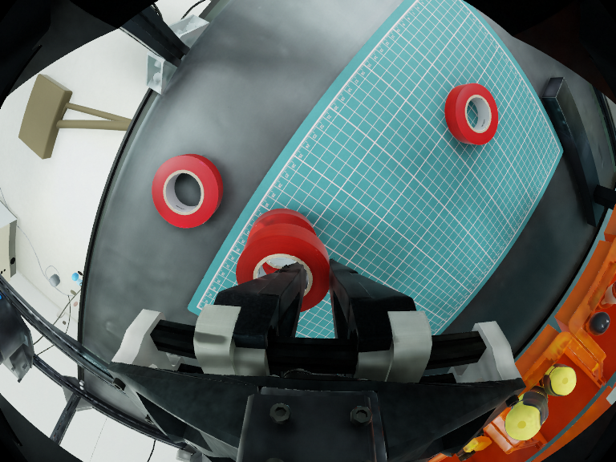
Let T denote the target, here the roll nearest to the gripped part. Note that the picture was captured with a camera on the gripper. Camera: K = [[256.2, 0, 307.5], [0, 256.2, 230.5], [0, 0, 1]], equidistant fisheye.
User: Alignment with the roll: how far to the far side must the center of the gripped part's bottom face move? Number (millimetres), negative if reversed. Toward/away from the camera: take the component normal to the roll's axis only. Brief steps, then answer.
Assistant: Leading end at (285, 263), roll at (282, 249)
Gap along the axis ≈ 37.7 mm
Pushed straight on, it lands at (284, 242)
Its miss has a component of 7.3 px to the near side
Scale that way ≈ 1.12 px/mm
Offset = 7.3 / 1.12 = 6.5 mm
Answer: 6.5
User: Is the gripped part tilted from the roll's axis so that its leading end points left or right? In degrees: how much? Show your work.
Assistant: Leading end at (285, 263)
10 mm back along its center line: (284, 271)
If it were straight, that would be at (285, 270)
The difference has a component of 1.7 px left
At about 1.55 px/mm, that's 1.7 / 1.55 = 1.1 mm
Its rear end leans asin(1.1 / 10) = 6° that way, so its leading end points right
Answer: 6° right
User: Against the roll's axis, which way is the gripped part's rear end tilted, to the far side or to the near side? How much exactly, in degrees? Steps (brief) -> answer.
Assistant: Leading end at (285, 263)
10 mm back along its center line: (284, 271)
If it were straight, that would be at (285, 270)
The difference has a component of 1.0 px to the far side
At about 1.35 px/mm, that's 1.0 / 1.35 = 0.7 mm
Its rear end leans asin(0.7 / 10) = 4° that way, so its leading end points to the near side
Answer: 4° to the far side
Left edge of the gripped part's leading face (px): (242, 262)
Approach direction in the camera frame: [-0.11, -0.35, 0.93]
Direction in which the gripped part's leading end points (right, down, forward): [0.00, -0.42, 0.91]
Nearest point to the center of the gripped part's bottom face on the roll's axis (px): (283, 272)
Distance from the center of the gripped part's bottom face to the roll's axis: 6.7 mm
